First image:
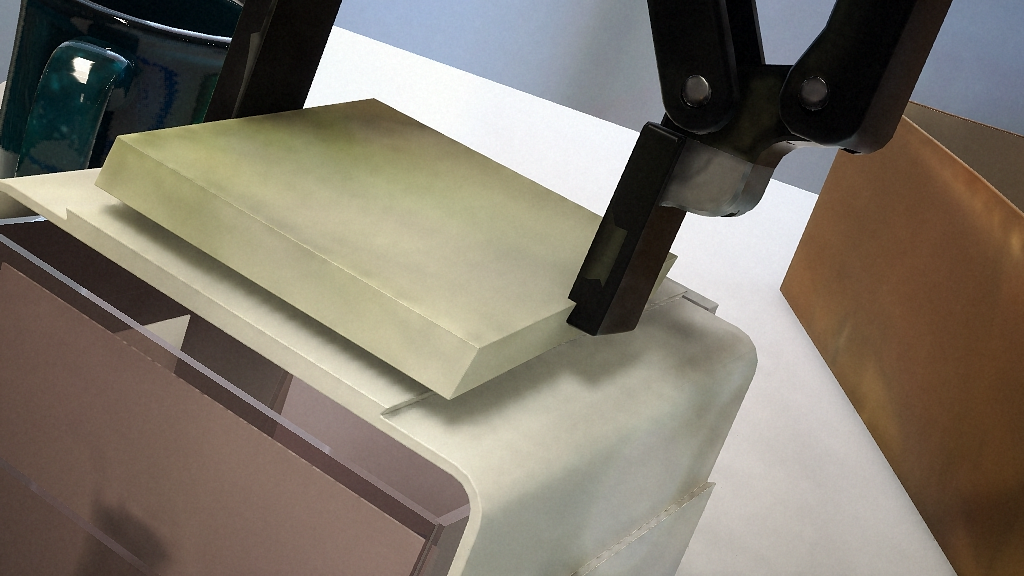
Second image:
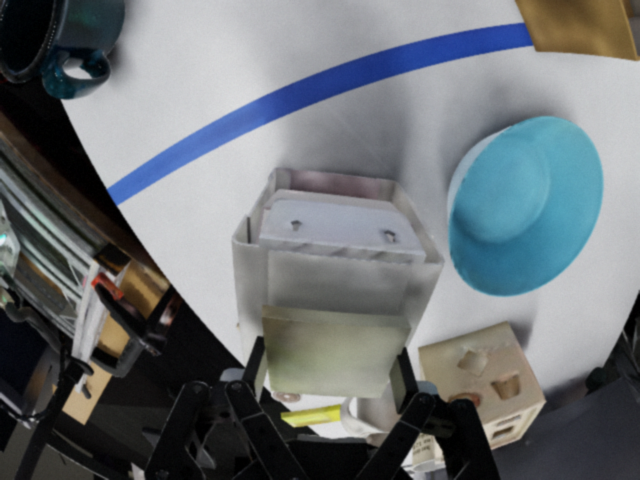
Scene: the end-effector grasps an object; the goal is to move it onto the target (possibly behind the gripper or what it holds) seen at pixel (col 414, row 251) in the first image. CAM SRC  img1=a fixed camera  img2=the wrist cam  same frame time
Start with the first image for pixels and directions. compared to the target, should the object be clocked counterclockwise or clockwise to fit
clockwise

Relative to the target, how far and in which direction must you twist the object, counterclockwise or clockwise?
Twist it 2° clockwise.

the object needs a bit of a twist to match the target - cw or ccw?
cw

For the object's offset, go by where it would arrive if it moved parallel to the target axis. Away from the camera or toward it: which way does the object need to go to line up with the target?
away

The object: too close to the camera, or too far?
Too close

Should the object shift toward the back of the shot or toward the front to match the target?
Toward the back

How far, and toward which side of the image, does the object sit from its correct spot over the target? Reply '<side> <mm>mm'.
left 4.2mm

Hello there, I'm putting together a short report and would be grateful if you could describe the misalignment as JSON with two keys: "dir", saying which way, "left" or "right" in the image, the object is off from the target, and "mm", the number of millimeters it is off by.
{"dir": "left", "mm": 4.2}

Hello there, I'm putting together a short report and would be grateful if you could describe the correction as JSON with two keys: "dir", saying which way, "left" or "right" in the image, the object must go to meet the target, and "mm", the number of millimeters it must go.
{"dir": "right", "mm": 4.2}
